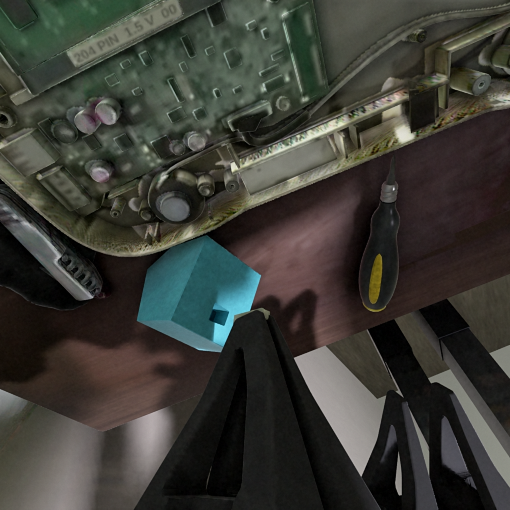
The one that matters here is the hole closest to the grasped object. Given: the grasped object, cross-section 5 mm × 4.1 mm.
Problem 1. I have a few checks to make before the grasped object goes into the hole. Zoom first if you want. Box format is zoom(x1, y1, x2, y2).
zoom(170, 260, 280, 370)
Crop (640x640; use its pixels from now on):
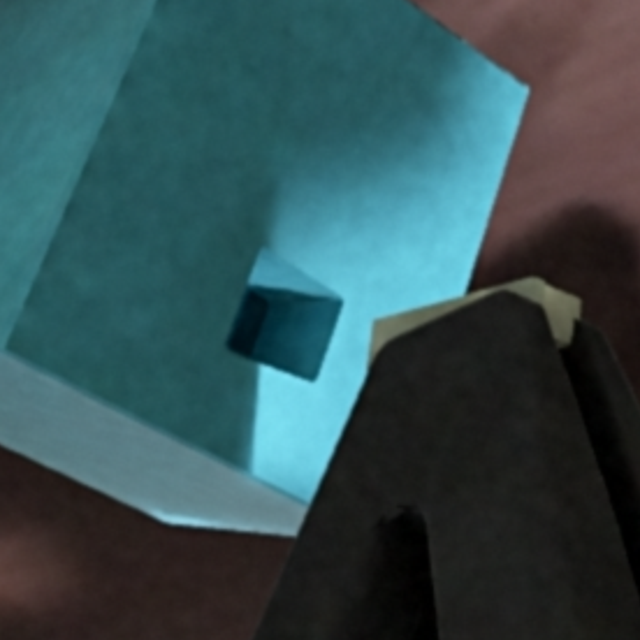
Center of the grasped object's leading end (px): (393, 354)

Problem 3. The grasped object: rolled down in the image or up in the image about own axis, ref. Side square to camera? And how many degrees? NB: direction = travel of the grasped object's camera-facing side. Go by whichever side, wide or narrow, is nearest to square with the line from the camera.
Up, 26°

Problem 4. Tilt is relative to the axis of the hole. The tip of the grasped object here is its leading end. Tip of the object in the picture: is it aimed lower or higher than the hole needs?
lower
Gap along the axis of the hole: 16.9 mm
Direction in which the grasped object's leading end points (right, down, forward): [-0.67, 0.30, 0.68]
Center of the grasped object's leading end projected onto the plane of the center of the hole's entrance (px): (259, 355)
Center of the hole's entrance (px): (287, 320)

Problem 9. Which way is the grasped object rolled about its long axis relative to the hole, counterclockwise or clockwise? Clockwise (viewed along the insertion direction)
Counterclockwise

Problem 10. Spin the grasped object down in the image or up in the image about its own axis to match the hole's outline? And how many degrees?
Up, 8°

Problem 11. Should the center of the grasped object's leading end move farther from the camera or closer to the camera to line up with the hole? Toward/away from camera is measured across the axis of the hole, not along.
Farther

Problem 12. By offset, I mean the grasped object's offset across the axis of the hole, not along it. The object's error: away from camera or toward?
Toward the camera.
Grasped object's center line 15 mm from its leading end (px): (530, 321)
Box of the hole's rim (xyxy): [226, 247, 342, 381]
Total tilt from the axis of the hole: 8°
